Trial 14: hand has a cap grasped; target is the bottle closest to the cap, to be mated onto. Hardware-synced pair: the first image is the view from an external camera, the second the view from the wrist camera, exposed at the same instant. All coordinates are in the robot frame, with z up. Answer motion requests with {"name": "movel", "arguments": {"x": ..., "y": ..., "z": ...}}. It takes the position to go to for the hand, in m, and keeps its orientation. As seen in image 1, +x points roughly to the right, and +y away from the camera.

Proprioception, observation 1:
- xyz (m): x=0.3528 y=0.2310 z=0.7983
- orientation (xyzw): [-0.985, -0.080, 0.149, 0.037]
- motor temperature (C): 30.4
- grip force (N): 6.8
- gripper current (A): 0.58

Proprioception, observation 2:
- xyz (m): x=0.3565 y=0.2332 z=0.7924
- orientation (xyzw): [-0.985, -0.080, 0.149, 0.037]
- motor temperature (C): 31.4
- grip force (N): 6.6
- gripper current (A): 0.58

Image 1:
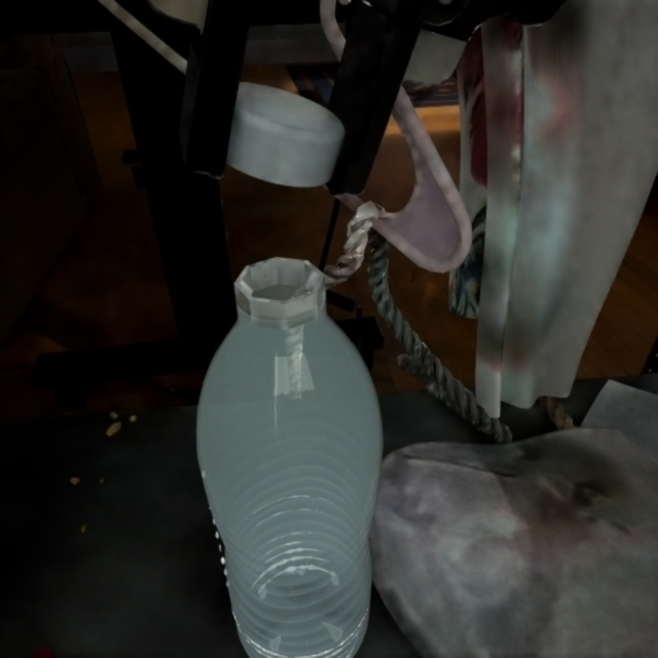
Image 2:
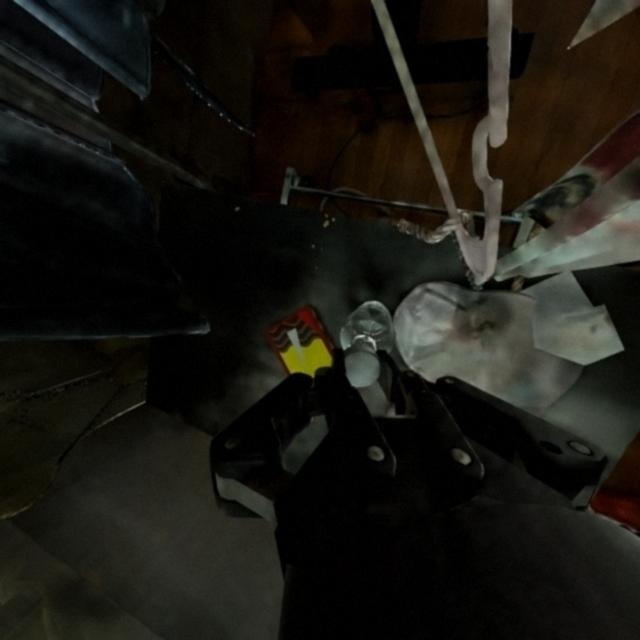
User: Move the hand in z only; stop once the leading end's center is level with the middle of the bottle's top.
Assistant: {"name": "movel", "arguments": {"x": 0.3565, "y": 0.2332, "z": 0.7591}}
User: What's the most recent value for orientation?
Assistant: [-0.985, -0.080, 0.149, 0.037]
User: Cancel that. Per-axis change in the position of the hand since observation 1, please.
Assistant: x=0.0037 y=0.0022 z=-0.0059
